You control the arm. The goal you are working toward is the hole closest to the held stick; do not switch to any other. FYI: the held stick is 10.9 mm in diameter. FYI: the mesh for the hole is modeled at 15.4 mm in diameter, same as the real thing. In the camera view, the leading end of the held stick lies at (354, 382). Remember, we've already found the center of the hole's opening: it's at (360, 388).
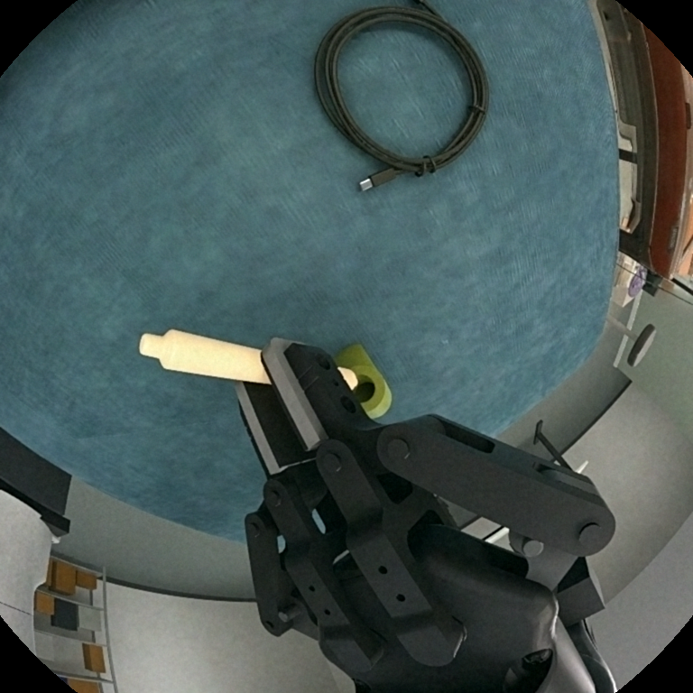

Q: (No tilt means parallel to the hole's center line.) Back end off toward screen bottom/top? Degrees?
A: Toward screen bottom, 4°
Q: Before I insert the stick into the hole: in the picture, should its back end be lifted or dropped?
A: Lifted
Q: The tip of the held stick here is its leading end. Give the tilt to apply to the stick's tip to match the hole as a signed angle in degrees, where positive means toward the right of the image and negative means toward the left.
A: -23°
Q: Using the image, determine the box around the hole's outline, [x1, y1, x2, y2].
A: [346, 374, 375, 402]
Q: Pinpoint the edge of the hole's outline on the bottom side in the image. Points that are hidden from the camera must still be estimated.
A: (361, 402)
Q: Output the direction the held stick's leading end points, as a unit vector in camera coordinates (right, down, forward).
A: [0.58, 0.18, 0.79]
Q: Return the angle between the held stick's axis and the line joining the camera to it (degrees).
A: 35°
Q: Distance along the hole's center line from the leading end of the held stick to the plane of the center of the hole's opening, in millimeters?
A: Can't tell exactly when looking along the axis: about 6 to 24 mm. A side view would help.
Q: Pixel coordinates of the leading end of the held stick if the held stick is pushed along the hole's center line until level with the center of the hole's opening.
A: (360, 388)
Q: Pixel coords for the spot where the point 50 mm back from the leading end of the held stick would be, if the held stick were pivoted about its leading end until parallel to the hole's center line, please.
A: (323, 353)
